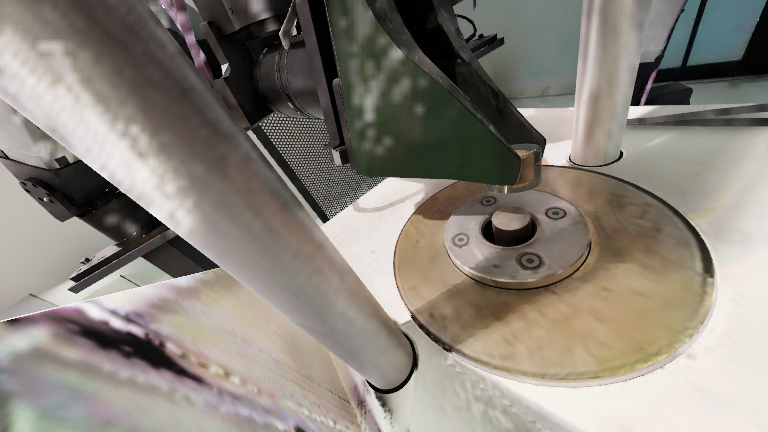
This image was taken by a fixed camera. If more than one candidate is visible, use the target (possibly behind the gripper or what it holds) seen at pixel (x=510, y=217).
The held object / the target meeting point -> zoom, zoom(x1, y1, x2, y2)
zoom(440, 150, 540, 250)
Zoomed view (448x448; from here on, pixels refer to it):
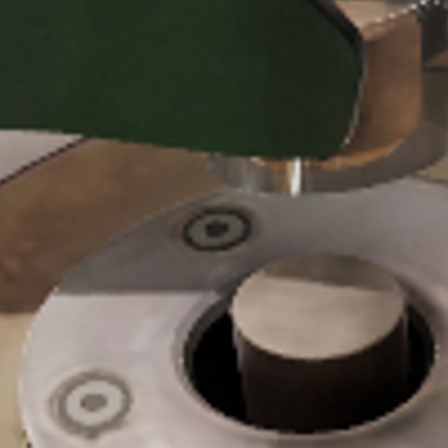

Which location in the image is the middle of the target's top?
(314, 301)

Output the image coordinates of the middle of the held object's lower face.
(325, 153)

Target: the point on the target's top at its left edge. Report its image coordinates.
(228, 307)

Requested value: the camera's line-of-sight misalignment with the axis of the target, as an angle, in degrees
47

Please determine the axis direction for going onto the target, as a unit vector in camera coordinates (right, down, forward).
[0.38, 0.73, 0.57]

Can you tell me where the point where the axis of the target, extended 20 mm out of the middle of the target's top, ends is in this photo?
(300, 166)

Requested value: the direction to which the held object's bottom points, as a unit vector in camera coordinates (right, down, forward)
[0.29, 0.88, 0.39]

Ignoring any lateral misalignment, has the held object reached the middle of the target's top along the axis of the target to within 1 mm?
no

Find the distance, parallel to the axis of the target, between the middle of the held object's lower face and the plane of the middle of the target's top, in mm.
16.6 mm

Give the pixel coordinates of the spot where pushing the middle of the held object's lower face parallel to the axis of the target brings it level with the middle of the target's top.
(335, 263)

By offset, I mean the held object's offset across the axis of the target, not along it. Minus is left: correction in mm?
-2.6 mm

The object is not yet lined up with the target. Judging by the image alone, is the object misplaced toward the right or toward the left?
Toward the right

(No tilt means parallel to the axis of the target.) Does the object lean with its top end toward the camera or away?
away

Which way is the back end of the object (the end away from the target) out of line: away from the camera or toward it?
Away from the camera

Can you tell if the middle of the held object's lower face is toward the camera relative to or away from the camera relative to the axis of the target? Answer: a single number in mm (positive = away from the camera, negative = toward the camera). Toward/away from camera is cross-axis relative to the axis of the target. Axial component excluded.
6.4

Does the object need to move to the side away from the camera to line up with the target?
No
